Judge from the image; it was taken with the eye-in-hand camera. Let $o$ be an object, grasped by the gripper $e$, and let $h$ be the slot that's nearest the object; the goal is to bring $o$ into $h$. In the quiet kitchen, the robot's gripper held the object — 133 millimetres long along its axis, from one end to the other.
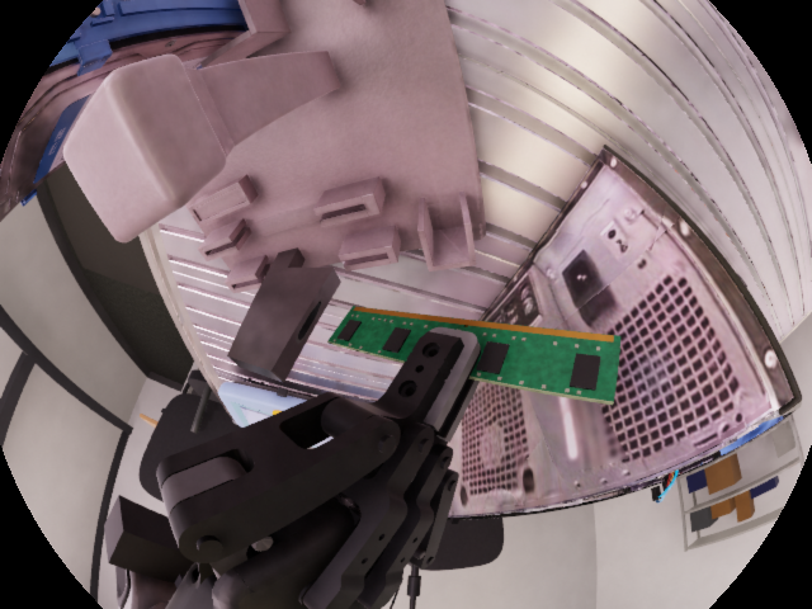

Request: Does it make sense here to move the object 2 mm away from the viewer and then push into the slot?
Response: Not yet. That move goes the wrong way. Swing the object's back end 3° toward the top of the picture and 15° away from the viewer, pivoting on its leading end. Move the object 2 mm toward the viewer. Then push it straight in.
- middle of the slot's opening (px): [310, 320]
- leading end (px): [341, 324]
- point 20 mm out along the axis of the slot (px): [337, 323]
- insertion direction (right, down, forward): [-0.92, -0.07, 0.39]
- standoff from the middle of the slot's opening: 21 mm
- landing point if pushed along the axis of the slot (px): [312, 320]
